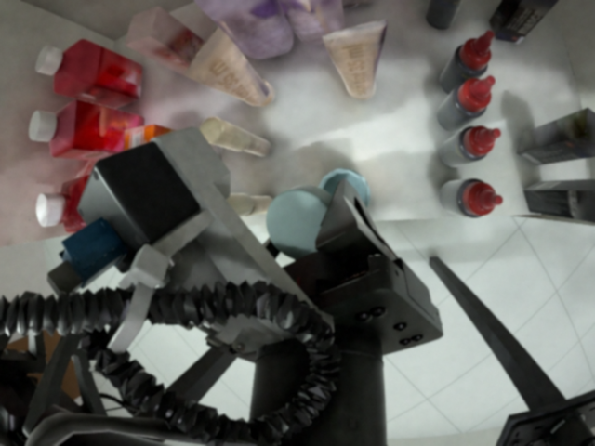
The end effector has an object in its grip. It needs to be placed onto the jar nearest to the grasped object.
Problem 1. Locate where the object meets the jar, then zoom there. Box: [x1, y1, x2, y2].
[230, 130, 400, 300]
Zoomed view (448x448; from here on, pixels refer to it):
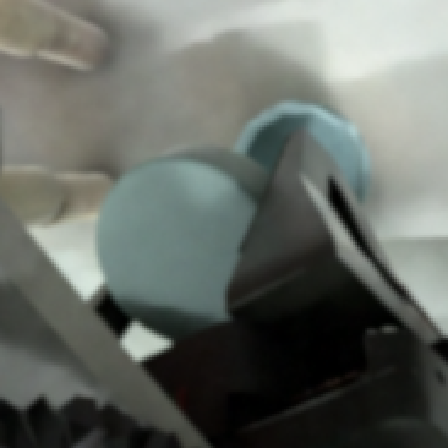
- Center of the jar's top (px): [296, 171]
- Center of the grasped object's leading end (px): [209, 234]
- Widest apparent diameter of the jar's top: 135 px
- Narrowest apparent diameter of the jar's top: 132 px
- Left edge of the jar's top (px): [229, 170]
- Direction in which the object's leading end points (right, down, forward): [0.41, -0.30, 0.86]
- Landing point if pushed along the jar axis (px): [235, 223]
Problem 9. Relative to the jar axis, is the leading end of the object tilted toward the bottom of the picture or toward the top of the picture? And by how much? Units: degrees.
Up, 12°
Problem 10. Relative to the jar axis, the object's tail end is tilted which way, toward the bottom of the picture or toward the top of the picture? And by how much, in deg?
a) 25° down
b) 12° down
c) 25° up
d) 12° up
b
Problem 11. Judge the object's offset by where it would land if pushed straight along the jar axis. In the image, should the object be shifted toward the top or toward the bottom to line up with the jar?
Toward the top
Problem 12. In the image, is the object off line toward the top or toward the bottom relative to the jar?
Toward the bottom
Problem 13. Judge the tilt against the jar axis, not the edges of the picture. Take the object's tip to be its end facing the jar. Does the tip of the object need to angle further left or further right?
Further left
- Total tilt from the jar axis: 16°
